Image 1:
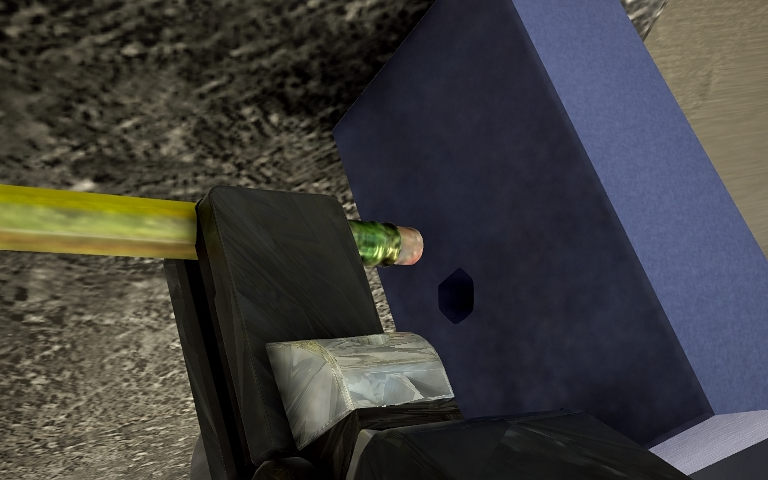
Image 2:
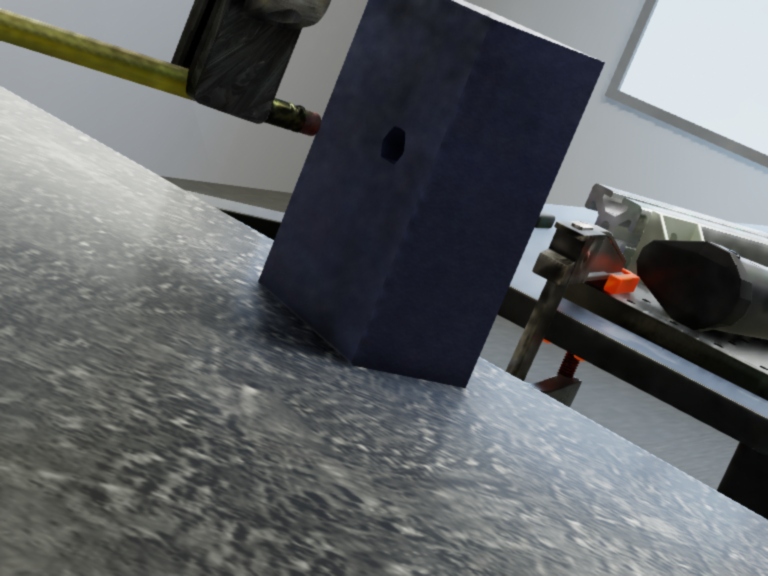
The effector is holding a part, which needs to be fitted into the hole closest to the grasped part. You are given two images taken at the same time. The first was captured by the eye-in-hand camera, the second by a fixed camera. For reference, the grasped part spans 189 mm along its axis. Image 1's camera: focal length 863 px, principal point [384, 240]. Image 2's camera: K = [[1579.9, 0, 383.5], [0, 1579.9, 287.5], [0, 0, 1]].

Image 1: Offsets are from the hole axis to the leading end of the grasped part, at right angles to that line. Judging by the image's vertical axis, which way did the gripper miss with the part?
Up

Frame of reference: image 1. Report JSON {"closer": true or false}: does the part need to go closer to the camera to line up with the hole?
{"closer": false}

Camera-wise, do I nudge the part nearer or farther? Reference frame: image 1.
farther

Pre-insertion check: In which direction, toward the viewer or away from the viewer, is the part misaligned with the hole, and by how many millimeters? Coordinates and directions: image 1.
Toward the viewer, 8.2 mm
